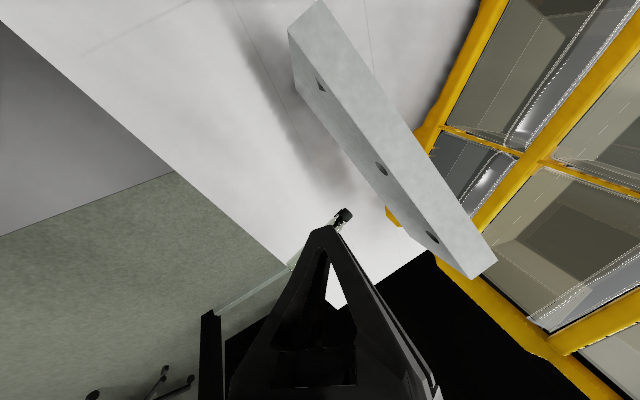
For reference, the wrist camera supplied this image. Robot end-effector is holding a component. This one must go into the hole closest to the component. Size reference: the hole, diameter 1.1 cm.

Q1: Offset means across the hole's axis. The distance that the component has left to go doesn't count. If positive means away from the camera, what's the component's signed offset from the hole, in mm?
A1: +4.0 mm
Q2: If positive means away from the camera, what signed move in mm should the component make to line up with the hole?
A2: -4.0 mm
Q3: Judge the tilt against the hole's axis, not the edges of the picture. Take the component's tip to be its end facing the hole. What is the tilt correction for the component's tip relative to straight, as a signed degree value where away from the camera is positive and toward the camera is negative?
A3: -8.0°
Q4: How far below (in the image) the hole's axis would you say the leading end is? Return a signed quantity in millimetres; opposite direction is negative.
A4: 7.9
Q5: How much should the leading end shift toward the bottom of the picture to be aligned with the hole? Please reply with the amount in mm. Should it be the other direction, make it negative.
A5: -7.9
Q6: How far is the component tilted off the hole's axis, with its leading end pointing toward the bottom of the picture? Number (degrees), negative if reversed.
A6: -5.0
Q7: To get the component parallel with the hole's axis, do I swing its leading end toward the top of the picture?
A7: No
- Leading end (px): [349, 211]
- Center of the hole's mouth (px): [381, 168]
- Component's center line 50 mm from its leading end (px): [291, 268]
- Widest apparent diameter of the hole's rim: 18 px
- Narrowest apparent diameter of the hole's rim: 5 px
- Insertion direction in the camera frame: [0.77, -0.64, -0.07]
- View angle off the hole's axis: 74.9°
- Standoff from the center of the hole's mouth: 31.9 mm
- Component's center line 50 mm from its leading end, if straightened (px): [289, 260]
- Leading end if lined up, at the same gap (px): [340, 201]
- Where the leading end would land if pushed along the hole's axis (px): [388, 179]
